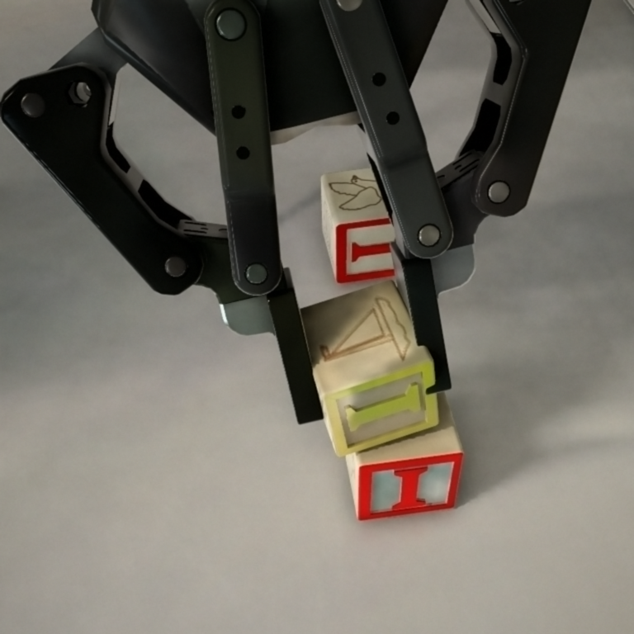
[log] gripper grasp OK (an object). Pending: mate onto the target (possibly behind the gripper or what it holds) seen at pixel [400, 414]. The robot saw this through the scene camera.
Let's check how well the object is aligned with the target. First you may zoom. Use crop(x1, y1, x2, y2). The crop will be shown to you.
crop(190, 260, 520, 590)
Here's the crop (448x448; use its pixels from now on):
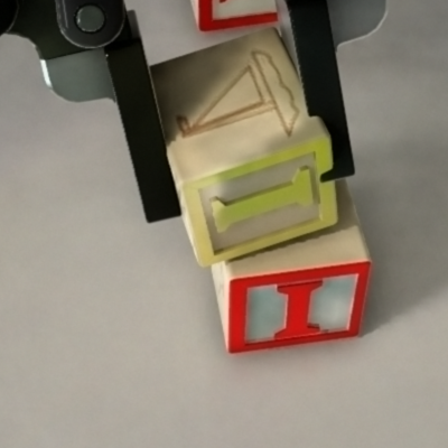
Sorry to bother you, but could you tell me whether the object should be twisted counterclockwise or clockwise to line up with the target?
Clockwise
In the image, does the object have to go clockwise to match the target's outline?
Yes.
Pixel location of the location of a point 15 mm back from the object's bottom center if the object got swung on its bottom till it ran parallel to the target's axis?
[247, 143]
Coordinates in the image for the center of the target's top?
[285, 210]
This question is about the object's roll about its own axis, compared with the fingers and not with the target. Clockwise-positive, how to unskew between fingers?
+6°
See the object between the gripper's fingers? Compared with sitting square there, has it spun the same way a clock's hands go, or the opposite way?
It has spun the opposite way to a clock's hands, by 6°.
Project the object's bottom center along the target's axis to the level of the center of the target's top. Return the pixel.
[246, 195]
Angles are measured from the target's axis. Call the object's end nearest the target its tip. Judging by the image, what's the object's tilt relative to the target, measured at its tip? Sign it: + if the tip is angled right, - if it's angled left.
7°
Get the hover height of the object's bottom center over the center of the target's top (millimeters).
2.3
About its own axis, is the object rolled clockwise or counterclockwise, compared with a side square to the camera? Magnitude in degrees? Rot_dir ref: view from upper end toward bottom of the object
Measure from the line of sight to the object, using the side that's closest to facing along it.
10° counterclockwise
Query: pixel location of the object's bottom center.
[246, 189]
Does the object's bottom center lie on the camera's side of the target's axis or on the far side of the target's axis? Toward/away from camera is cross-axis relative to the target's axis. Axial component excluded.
far side
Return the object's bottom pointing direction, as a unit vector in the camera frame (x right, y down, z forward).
[0.16, 0.66, 0.74]
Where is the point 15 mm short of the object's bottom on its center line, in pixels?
[238, 145]
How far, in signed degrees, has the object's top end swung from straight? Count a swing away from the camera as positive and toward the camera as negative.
-2°
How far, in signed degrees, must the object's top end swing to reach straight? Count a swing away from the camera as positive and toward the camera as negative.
+2°
